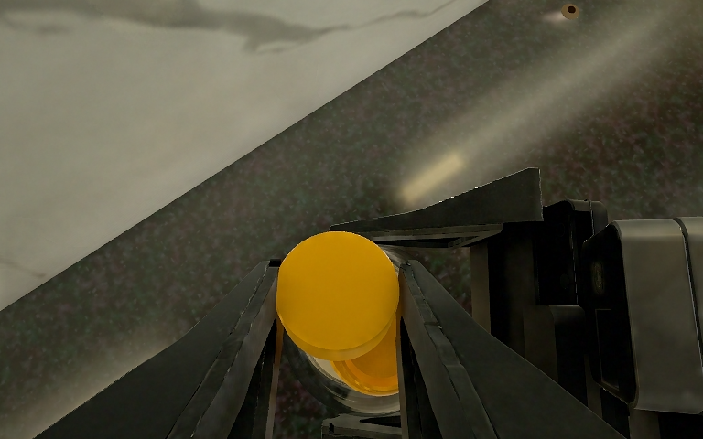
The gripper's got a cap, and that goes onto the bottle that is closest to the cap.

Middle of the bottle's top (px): (383, 342)
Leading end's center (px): (337, 301)
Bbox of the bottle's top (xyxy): [335, 294, 430, 393]
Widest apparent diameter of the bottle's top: 100 px
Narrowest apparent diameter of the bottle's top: 94 px
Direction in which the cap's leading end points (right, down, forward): [-0.02, 0.45, 0.89]

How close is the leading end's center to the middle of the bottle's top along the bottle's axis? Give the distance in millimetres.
Can't tell exactly from nearly end-on: probably 0 to 11 mm. A side view would help.
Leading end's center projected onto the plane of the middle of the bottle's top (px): (337, 301)
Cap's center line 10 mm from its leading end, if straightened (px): (336, 300)
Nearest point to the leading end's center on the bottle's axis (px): (385, 344)

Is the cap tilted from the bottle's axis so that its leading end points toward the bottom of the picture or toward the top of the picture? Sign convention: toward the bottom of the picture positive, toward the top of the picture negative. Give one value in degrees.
15

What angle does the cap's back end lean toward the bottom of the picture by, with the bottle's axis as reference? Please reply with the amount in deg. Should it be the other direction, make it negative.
-15

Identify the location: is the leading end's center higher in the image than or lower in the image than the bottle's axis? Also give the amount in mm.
10.5 mm higher

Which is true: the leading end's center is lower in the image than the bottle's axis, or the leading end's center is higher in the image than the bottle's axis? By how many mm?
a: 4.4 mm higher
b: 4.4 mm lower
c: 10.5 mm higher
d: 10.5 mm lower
c
